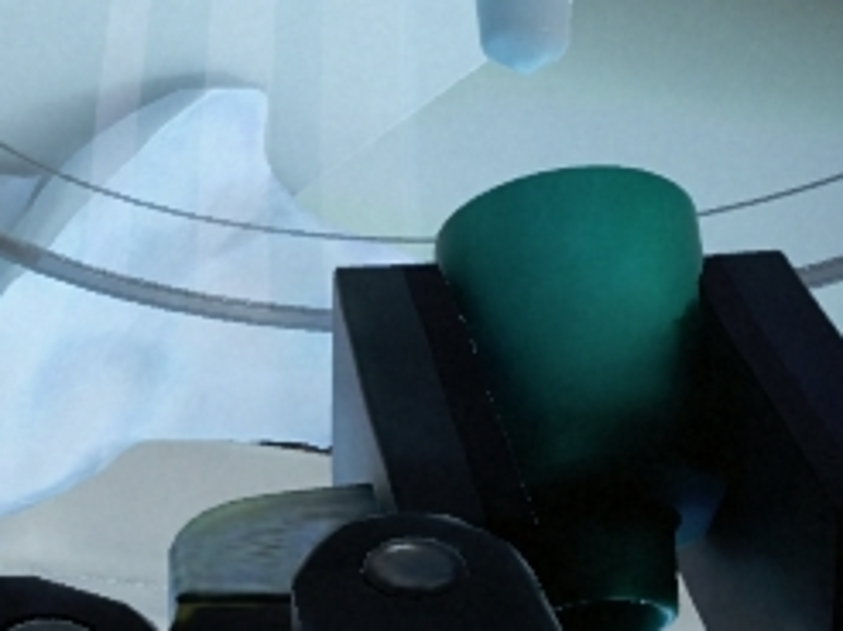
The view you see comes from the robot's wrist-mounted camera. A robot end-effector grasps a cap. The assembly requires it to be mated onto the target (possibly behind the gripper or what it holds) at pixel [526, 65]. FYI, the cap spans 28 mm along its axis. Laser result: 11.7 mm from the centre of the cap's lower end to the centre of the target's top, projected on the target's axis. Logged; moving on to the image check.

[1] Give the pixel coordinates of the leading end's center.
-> (562, 223)
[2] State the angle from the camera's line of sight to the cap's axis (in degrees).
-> 63 degrees
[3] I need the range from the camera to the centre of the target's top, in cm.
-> 17.7 cm
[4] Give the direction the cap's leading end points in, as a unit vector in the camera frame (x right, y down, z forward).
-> [-0.01, -0.88, 0.48]
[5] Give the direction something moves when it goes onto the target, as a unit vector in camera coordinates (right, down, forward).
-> [-0.01, -0.92, 0.40]
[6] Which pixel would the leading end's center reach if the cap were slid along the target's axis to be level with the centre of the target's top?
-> (550, 63)
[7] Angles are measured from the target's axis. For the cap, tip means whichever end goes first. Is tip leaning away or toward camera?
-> away
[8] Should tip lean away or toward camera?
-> toward
